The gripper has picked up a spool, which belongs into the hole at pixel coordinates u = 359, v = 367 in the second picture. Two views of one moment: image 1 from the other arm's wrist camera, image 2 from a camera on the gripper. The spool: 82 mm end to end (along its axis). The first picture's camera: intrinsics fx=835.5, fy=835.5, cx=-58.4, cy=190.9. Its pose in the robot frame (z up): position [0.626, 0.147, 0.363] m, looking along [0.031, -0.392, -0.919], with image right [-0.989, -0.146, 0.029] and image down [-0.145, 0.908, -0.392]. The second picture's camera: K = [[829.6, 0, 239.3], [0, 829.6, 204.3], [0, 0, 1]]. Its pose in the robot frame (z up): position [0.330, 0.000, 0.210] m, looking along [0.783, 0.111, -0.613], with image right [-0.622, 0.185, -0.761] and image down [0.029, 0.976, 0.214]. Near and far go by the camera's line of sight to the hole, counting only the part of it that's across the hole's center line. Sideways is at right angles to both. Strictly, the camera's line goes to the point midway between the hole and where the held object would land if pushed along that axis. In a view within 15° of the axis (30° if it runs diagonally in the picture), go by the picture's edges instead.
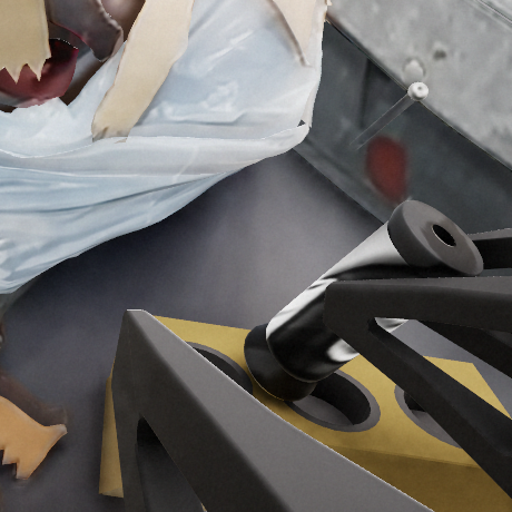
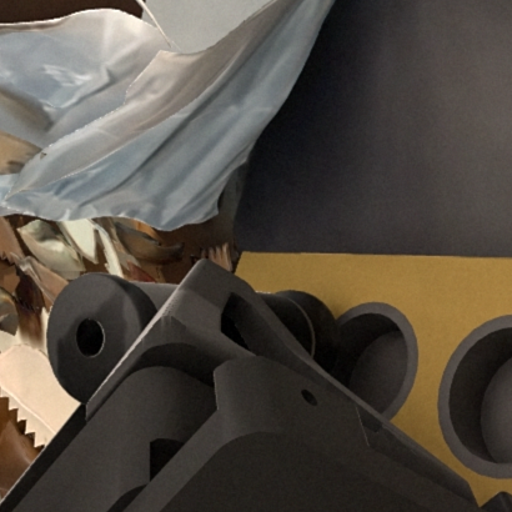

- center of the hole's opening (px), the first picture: [324, 393]
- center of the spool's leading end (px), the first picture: [274, 366]
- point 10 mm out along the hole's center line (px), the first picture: [333, 372]
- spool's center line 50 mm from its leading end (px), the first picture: [370, 293]
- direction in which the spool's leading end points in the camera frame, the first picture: [-0.34, 0.62, 0.71]
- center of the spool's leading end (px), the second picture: [298, 342]
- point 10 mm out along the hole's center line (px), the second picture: [335, 355]
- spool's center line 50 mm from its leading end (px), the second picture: [187, 340]
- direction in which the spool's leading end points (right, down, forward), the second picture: [0.58, 0.14, 0.80]
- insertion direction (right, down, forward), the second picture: [0.71, 0.44, 0.55]
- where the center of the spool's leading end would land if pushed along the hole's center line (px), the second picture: [313, 350]
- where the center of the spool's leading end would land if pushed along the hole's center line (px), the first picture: [269, 380]
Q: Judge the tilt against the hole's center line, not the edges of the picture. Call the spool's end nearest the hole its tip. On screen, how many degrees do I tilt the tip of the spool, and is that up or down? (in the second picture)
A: 13°, down
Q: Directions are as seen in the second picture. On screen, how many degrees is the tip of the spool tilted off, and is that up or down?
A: 13°, up
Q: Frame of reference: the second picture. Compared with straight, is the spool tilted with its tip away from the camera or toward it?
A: It's tilted with its tip away from the camera.
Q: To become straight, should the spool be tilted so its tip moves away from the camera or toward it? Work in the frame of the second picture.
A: It should be tilted so its tip moves toward the camera.
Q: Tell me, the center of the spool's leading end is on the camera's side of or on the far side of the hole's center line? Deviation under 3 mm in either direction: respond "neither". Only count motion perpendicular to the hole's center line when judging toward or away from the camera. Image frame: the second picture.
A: far side
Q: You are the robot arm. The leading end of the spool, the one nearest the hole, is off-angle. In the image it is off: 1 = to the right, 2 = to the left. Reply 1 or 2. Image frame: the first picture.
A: 2
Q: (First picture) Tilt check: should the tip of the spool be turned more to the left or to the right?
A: right
